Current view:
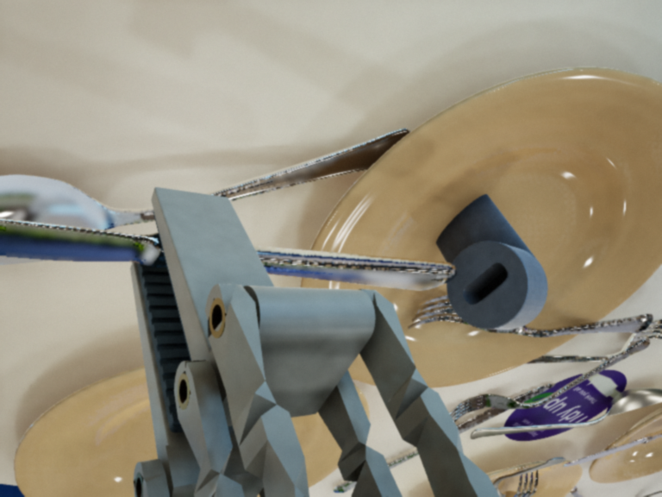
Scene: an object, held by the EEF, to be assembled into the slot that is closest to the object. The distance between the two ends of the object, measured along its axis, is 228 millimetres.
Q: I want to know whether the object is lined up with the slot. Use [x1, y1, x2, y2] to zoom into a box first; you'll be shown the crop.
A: [270, 140, 530, 400]
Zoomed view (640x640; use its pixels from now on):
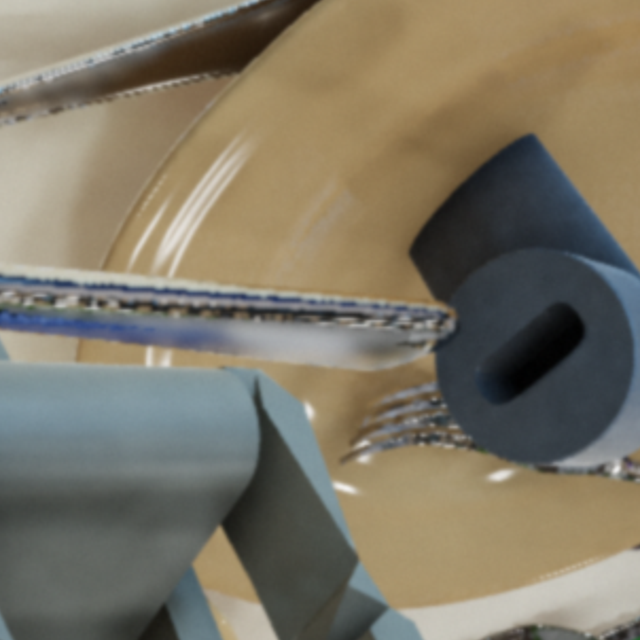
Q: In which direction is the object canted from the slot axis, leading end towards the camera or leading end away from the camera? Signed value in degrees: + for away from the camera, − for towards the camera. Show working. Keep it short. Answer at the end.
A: Leading end at (436, 340)
50 mm back along its center line: (179, 313)
If it were straight, that would be at (235, 310)
The difference has a component of 60.0 px away from the camera
At about 5.71 px/mm, that's 60.0 / 5.71 = 10.5 mm
Its back end leans asin(10.5 / 50) = 12° that way, so its leading end points towards the camera
So: -12
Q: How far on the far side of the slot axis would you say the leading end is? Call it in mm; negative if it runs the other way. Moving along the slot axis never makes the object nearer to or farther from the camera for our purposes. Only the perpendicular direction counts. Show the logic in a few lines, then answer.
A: Leading end at (436, 340), slot at (528, 355)
Gap along the axis ≈ 28.1 mm
Pushed straight in, it lands at (520, 353)
Its miss has a component of 8.9 px away from the camera
Scale that way ≈ 5.38 px/mm
Offset = 8.9 / 5.38 = 1.7 mm
So: +1.7
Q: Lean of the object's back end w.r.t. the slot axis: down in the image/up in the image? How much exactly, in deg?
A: Down, 2°
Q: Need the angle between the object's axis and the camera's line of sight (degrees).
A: 43°
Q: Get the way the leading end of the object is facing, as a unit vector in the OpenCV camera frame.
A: [0.82, 0.11, 0.56]
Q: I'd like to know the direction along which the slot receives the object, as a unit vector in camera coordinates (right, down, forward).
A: [0.69, 0.12, 0.72]
